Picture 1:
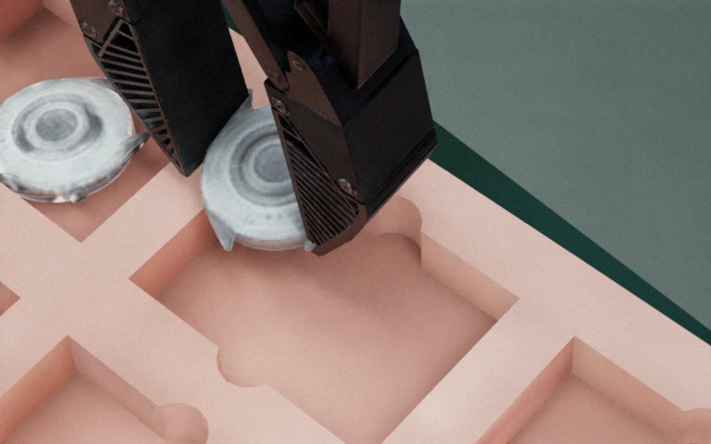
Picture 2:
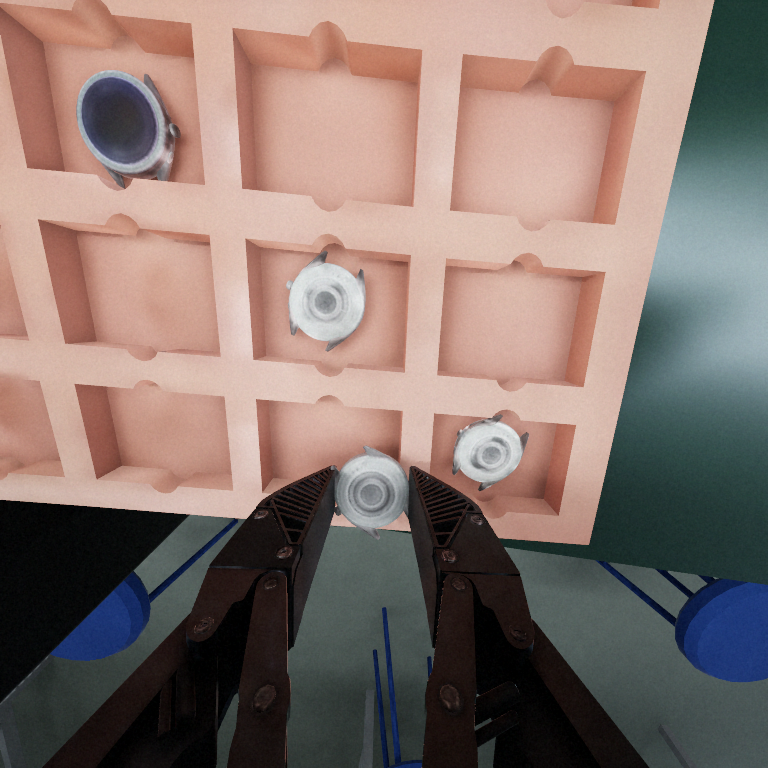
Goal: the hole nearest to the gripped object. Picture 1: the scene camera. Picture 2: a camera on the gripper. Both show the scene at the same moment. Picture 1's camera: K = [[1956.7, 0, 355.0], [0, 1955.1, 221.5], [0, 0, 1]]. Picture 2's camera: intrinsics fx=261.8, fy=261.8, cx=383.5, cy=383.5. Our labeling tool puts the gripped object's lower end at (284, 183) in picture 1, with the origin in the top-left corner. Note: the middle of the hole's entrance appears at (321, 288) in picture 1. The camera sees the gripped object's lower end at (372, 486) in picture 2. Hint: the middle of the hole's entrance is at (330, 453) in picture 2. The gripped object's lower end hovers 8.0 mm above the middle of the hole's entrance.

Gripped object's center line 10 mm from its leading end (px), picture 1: (276, 163)
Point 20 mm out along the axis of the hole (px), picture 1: (316, 240)
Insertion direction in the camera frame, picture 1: [0.05, 0.62, 0.78]
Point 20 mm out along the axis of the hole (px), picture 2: (323, 472)
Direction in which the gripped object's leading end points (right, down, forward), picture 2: [0.00, -0.05, 1.00]
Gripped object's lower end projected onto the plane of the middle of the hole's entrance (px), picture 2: (372, 478)
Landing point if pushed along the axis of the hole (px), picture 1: (286, 203)
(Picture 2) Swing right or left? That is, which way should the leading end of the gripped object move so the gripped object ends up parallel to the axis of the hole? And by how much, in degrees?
Left, 2°
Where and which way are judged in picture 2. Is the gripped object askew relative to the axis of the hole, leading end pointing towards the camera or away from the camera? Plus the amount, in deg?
Away, 10°
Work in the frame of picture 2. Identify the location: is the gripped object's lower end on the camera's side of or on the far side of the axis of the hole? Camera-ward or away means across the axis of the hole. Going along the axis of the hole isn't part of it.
Far side
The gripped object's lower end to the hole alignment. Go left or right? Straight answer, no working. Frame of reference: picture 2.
Left
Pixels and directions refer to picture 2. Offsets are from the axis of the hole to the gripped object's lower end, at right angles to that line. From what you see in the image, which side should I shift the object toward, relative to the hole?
The left
